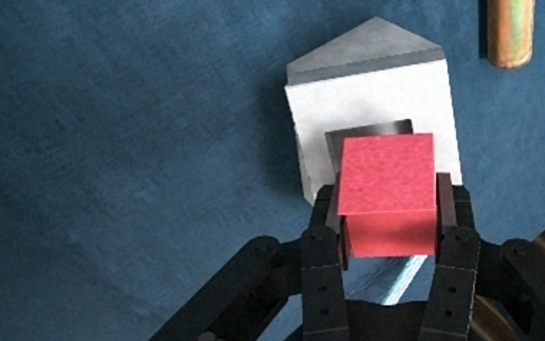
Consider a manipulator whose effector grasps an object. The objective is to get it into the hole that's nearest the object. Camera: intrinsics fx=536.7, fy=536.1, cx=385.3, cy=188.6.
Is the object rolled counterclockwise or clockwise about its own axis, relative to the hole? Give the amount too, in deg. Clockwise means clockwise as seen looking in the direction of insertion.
4 deg clockwise

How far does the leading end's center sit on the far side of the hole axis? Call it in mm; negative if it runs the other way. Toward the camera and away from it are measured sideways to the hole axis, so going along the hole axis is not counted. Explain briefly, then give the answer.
Leading end at x=393, y=161, hole at x=375, y=165
Gap along the axis ≈ 10.4 mm
Pushed straight in, it lands at x=393, y=151
Its miss has a component of 15.5 px toward the camera
Scale that way ≈ 2.12 px/mm
Offset = 15.5 / 2.12 = 7.3 mm
Final answer: -7.3

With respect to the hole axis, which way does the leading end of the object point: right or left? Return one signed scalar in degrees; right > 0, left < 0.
-3

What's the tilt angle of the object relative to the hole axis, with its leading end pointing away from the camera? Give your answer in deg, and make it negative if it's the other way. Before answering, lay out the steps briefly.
If it were straight, the object would be seen about 23° from end-on
It's seen about 54° from end-on
Its tail end leans 54 - 23 = 31° away from the camera, so its leading end points toward the camera
Final answer: -31

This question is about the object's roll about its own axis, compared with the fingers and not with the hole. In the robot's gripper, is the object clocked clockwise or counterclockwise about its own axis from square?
counterclockwise

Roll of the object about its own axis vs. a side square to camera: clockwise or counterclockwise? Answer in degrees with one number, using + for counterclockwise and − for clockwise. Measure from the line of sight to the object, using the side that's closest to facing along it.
+8

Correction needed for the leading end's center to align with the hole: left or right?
left
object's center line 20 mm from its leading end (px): x=392, y=202
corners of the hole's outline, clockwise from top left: x=324, y=132, x=411, y=118, x=424, y=197, x=342, y=209
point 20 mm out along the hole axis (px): x=372, y=185
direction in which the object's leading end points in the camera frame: [0.03, -0.84, 0.55]
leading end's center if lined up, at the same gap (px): x=374, y=175
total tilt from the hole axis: 31 deg
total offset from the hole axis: 10.4 mm
